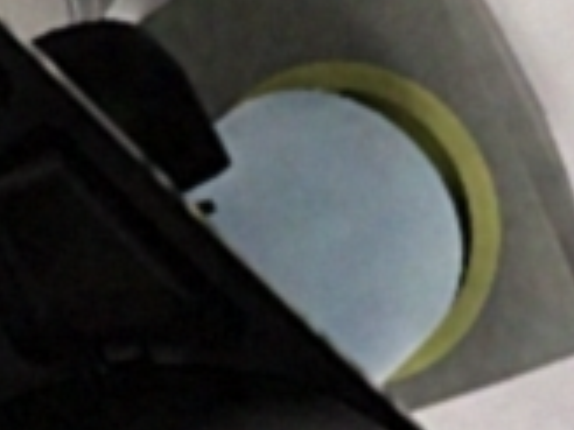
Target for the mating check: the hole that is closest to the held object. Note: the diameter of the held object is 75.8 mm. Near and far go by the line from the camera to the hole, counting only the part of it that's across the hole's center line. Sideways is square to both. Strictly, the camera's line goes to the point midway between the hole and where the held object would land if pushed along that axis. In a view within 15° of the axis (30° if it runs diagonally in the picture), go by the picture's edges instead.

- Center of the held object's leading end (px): (317, 234)
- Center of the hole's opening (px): (334, 228)
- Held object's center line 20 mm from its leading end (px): (277, 270)
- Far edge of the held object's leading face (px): (213, 275)
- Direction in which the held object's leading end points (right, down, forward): [0.54, -0.32, 0.78]
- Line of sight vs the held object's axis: 38°
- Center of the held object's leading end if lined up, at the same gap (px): (306, 241)
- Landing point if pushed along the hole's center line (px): (344, 222)

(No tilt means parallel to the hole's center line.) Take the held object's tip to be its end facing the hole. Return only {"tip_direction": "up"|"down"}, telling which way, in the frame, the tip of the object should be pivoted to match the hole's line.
{"tip_direction": "down"}

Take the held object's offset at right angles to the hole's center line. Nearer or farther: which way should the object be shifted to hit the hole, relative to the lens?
Farther

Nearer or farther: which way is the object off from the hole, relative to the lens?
Nearer

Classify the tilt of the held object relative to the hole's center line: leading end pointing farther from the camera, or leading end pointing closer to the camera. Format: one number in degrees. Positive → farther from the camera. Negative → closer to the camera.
-9

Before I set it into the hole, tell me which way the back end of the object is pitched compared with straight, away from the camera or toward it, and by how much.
Away from the camera by 9°
